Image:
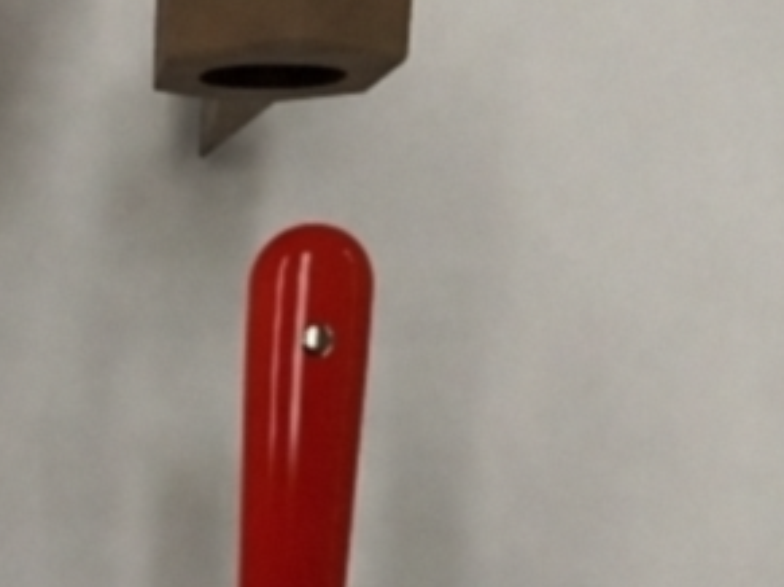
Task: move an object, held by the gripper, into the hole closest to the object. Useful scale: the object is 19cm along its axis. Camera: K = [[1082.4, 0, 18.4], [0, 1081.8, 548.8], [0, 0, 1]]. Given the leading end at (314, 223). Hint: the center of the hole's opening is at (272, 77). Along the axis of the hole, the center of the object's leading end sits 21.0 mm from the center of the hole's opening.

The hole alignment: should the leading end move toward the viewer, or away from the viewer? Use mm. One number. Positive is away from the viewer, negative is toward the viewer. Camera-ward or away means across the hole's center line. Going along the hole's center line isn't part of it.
5.2

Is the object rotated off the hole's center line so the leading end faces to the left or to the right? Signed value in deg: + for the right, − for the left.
0

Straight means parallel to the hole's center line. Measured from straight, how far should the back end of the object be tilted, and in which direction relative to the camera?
3°, away from the camera

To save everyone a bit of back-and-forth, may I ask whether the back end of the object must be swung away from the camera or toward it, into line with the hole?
Away

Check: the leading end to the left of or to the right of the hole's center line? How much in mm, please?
right, 7.0 mm

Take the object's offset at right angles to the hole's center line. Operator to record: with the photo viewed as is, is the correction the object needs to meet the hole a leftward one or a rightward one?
Leftward
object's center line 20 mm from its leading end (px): (305, 366)
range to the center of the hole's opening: 17.4 cm
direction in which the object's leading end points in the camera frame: [0.03, -0.99, -0.14]
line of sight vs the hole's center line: 77°
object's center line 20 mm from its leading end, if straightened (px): (305, 366)
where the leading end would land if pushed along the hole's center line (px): (324, 65)
